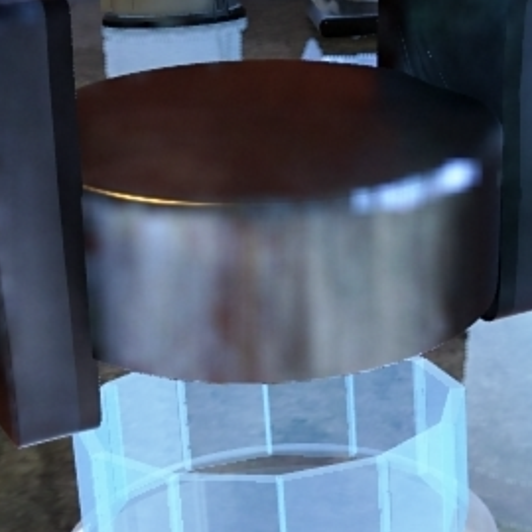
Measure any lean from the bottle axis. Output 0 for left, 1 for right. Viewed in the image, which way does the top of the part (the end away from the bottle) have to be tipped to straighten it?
0
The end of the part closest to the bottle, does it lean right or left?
It leans left.
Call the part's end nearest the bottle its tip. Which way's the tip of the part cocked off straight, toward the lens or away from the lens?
Away
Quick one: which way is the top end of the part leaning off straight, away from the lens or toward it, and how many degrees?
Toward the lens, 8°
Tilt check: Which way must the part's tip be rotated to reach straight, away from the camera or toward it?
The tip must be rotated 8° toward the camera.
